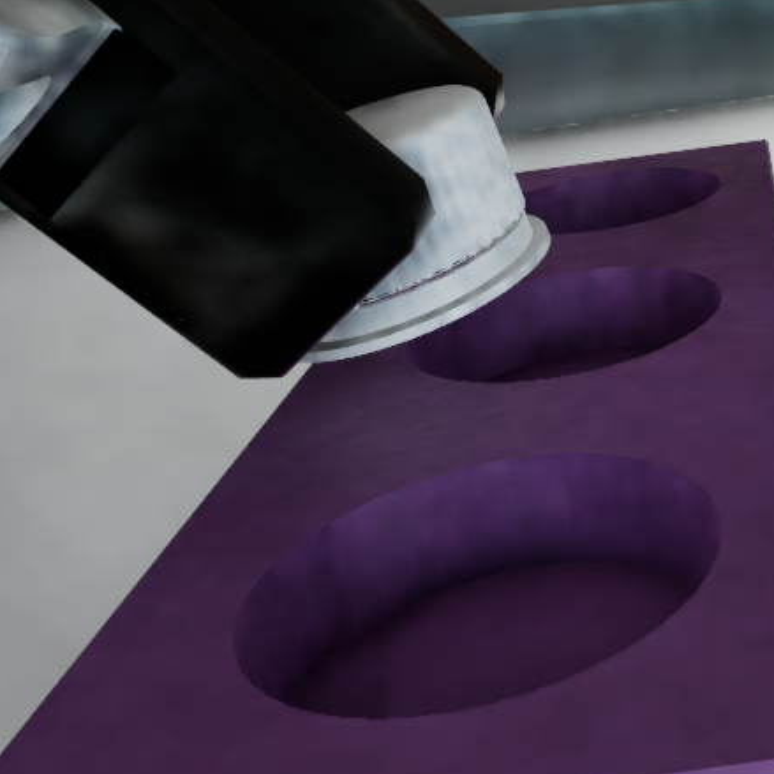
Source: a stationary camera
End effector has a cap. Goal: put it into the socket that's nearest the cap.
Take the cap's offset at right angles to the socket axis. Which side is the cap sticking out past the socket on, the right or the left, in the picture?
left

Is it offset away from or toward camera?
Toward

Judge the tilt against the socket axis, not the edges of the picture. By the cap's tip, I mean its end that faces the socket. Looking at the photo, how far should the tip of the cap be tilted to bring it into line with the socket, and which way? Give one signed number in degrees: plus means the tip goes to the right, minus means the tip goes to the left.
-10.6°

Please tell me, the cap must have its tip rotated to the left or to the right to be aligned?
To the left.

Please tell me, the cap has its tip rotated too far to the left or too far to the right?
Too far to the right.

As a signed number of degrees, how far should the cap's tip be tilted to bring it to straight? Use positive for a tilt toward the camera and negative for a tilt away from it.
+2.3°

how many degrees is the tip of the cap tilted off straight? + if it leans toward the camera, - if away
-2.3°

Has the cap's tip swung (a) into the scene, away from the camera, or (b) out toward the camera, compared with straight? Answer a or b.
a
